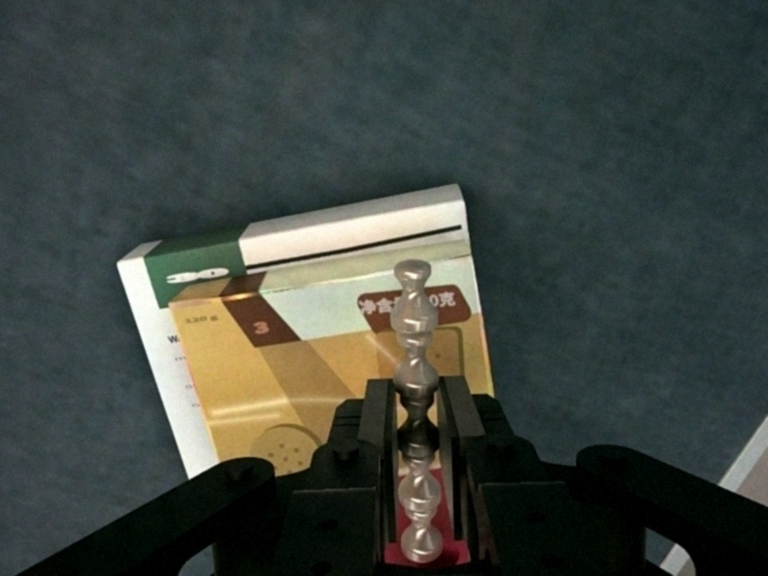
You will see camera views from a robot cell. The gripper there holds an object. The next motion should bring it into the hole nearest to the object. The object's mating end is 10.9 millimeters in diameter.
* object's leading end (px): (422, 549)
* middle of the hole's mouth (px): (436, 555)
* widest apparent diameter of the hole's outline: 47 px
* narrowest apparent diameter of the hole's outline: 34 px
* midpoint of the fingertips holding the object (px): (418, 426)
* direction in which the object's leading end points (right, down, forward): [0.05, 0.94, 0.33]
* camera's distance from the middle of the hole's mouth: 18.4 cm
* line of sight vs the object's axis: 48 degrees
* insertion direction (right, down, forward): [0.19, 0.93, 0.33]
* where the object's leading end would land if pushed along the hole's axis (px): (423, 556)
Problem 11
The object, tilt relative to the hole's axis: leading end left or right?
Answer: left
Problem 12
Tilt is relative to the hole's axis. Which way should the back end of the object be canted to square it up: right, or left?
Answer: It should be canted left.
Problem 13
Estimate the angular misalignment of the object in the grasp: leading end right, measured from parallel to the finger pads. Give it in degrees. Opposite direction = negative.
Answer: 0
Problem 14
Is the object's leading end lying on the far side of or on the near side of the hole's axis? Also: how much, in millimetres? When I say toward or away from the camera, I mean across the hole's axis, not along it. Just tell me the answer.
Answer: 0.6 mm to the far side
